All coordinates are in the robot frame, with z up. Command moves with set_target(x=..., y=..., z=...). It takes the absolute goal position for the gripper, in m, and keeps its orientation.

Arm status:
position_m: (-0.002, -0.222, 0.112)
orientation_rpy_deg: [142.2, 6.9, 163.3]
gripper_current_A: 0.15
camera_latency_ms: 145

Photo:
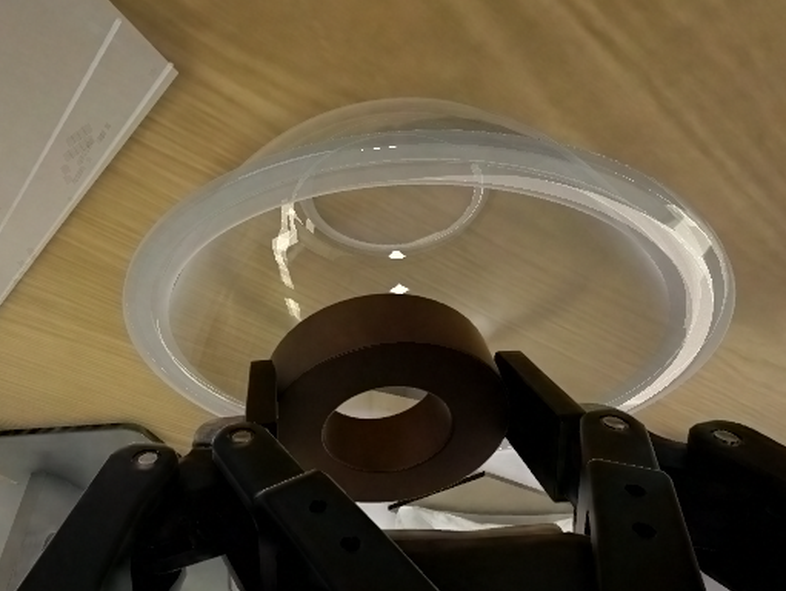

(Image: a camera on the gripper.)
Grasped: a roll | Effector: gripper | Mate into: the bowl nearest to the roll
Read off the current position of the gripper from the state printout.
(-0.002, -0.222, 0.112)
